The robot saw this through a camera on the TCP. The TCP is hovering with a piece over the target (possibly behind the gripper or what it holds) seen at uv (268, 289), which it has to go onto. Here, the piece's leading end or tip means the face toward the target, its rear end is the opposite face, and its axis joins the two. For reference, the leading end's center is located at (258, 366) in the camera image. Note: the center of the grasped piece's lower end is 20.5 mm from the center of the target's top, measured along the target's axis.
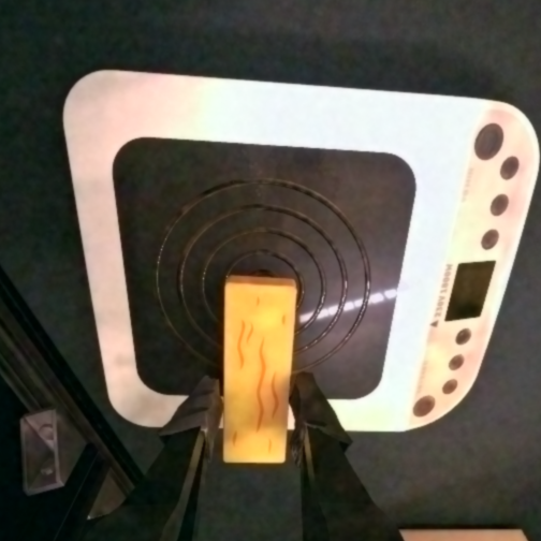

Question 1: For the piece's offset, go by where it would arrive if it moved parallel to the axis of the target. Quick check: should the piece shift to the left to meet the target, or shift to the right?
It should shift to the right.

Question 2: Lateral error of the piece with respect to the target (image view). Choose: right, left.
Left

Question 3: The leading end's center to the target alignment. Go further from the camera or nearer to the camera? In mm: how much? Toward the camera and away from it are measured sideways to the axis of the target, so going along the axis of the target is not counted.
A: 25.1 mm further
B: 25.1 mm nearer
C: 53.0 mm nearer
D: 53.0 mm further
B

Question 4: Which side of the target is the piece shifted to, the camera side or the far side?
The far side, 25.1 mm.

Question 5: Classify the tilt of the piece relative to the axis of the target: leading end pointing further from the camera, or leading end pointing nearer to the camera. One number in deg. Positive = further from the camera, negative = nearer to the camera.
8

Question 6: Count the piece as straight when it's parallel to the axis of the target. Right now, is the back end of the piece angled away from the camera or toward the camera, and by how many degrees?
Toward the camera, 8 degrees

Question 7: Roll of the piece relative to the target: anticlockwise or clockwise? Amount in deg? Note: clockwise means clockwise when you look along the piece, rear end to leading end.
0 degrees

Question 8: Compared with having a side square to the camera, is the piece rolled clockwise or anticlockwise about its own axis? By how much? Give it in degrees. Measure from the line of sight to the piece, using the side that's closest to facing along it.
Anticlockwise, 2 degrees
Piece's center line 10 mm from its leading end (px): (257, 378)
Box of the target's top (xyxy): [49, 64, 486, 432]
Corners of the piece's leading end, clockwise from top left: (227, 274), (295, 277), (284, 446), (225, 445)
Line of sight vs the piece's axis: 27 degrees
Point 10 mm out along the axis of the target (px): (268, 299)
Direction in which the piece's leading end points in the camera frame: [-0.06, -0.33, 0.94]
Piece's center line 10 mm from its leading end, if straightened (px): (257, 381)
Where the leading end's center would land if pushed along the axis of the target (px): (260, 340)
